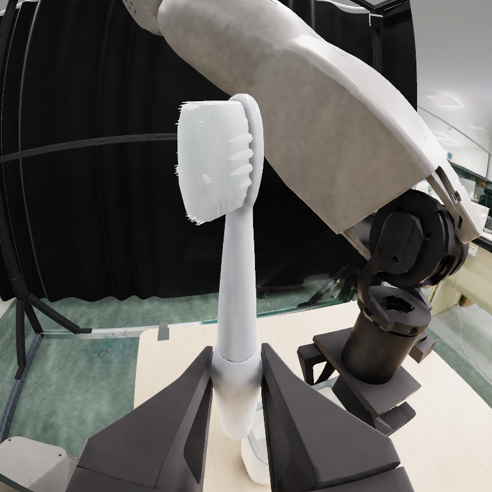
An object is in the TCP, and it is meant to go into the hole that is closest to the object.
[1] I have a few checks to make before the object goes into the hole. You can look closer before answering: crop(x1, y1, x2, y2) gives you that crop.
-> crop(110, 282, 320, 492)
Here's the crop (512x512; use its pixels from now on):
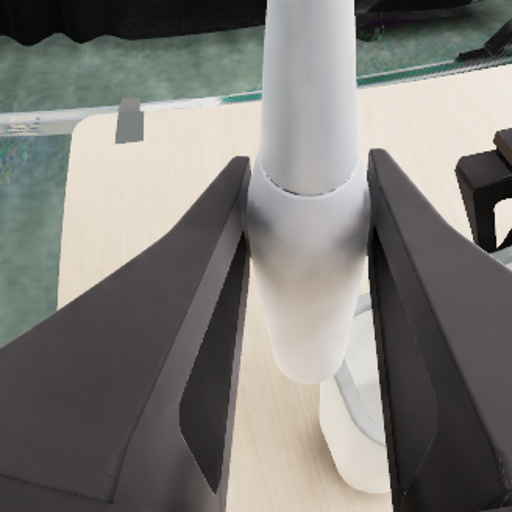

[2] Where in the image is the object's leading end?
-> [308, 354]

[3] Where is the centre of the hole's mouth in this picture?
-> [388, 370]

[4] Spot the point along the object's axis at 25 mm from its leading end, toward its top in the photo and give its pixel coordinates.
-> [308, 339]

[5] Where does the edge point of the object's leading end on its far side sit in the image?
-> [315, 325]

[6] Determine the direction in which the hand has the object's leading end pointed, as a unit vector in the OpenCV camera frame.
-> [-0.03, 0.82, 0.57]

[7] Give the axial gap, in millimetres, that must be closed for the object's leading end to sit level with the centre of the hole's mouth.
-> 23.2 mm

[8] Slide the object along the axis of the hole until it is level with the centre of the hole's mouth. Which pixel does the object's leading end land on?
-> [307, 376]

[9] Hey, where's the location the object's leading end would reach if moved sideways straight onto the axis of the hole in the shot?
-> [395, 347]

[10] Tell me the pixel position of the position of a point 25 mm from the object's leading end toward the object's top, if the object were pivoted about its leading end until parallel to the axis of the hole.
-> [310, 324]

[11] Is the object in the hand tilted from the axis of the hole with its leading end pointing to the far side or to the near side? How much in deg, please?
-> Far side, 12 deg

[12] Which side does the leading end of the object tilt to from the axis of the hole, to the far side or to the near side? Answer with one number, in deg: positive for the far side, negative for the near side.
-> 12

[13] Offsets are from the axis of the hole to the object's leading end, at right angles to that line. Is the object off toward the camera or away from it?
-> toward

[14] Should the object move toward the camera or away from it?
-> away
